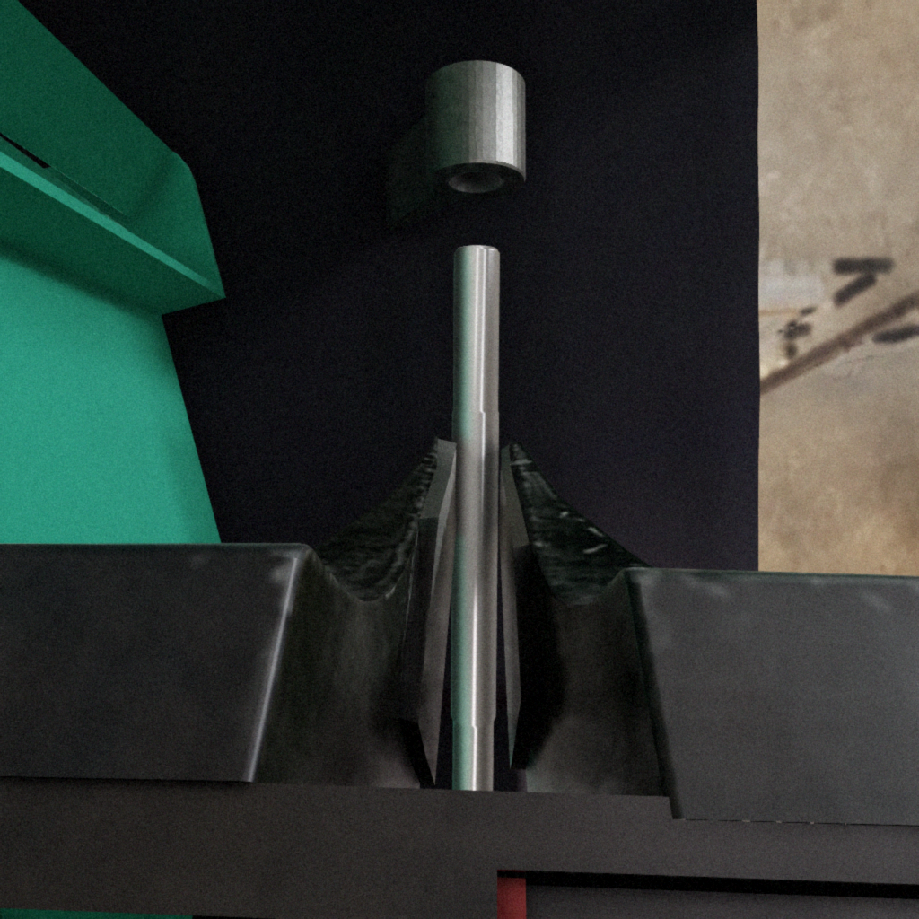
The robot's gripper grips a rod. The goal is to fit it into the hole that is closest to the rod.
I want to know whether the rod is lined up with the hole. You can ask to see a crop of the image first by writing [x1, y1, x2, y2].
[320, 120, 640, 440]
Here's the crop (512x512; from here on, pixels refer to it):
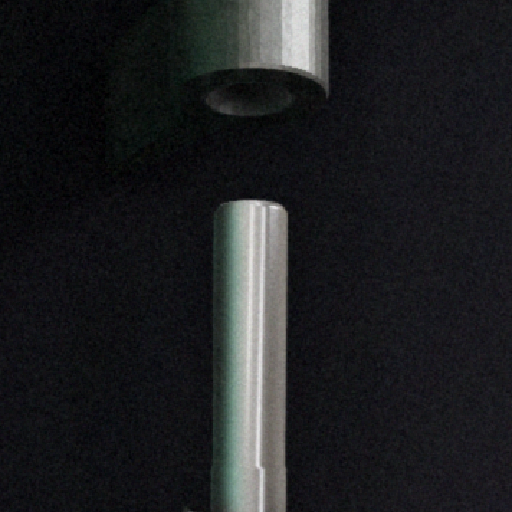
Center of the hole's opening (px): (248, 100)
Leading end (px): (250, 206)
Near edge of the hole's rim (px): (248, 83)
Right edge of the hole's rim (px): (291, 99)
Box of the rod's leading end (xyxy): [213, 198, 287, 214]
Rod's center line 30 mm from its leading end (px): (249, 430)
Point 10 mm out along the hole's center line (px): (249, 173)
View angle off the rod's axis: 78°
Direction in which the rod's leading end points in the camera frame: [0.01, -1.00, -0.09]
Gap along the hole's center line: 15.6 mm
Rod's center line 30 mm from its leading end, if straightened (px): (251, 430)
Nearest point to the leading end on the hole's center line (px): (249, 214)
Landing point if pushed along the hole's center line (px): (250, 90)
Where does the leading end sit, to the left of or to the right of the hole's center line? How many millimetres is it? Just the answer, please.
Right, 0.2 mm
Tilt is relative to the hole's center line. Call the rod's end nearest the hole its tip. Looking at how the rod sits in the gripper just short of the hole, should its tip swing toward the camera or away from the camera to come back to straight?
Its tip should swing 4° away from the camera.
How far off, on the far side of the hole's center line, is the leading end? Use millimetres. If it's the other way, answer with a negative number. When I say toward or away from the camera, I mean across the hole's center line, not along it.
-3.5
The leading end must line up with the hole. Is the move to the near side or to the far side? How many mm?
Far side, 3.5 mm
